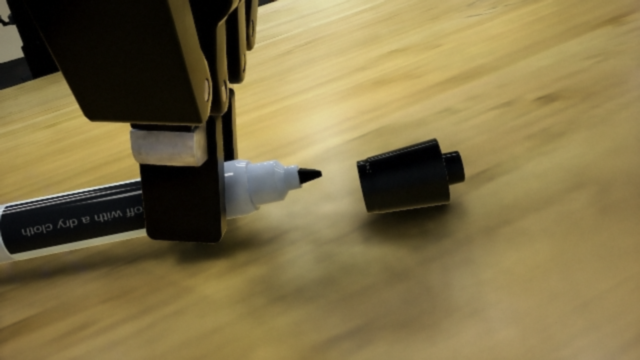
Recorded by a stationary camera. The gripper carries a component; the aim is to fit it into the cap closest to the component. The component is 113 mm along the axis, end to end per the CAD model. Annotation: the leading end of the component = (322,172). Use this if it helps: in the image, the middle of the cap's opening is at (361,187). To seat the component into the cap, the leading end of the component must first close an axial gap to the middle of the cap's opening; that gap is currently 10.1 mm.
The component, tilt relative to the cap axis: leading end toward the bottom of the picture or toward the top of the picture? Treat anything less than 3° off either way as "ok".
ok
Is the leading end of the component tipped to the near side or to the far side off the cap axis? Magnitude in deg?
5° to the near side
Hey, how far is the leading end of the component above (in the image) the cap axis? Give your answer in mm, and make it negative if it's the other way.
6.5
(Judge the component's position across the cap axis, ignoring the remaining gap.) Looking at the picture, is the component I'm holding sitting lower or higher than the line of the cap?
higher
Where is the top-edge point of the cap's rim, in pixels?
(356,165)
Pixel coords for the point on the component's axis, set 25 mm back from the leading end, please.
(238,188)
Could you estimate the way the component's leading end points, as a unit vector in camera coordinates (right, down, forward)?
[0.97, -0.19, -0.16]
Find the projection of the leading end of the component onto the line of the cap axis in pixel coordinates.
(326,195)
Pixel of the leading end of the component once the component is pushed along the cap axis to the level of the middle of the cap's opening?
(357,165)
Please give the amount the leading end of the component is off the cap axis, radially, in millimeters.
6.8
